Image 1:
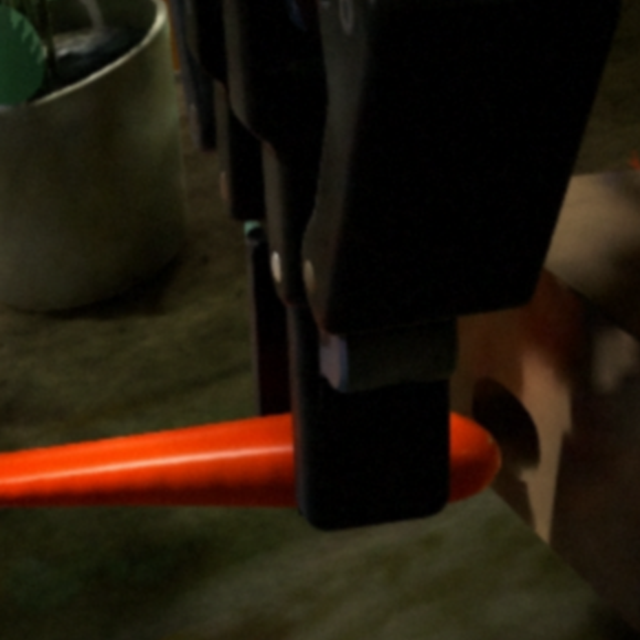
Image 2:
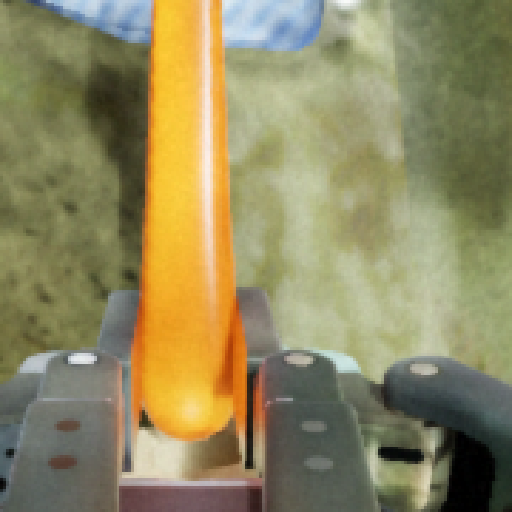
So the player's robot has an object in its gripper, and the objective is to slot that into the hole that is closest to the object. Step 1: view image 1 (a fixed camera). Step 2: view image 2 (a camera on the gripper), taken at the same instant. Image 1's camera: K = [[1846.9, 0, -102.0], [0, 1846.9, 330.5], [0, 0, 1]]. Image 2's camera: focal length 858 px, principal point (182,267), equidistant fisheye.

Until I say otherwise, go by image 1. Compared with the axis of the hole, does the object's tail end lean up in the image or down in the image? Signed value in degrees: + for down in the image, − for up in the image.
-4

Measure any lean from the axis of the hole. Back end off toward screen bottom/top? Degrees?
Toward screen top, 4°

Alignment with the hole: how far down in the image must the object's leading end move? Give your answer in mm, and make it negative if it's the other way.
-3.5

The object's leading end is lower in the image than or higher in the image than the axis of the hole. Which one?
lower

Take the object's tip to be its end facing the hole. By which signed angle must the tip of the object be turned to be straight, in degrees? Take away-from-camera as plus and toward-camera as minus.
+4°
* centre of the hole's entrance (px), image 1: (504,427)
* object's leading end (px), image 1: (496,451)
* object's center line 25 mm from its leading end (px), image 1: (341,460)
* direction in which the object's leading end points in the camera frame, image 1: [1.00, -0.05, 0.08]
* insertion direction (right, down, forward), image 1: [0.98, -0.11, 0.15]
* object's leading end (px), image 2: (190,438)
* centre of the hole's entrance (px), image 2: (199,452)
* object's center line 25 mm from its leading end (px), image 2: (187,335)
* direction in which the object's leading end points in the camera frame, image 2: [0.03, 0.92, 0.40]
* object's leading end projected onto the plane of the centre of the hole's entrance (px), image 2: (191,445)
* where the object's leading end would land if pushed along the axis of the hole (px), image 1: (507,449)

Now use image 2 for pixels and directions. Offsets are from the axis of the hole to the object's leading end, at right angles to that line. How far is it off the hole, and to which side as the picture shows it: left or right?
1.4 mm to the left

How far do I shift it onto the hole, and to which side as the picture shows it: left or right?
1.4 mm to the right
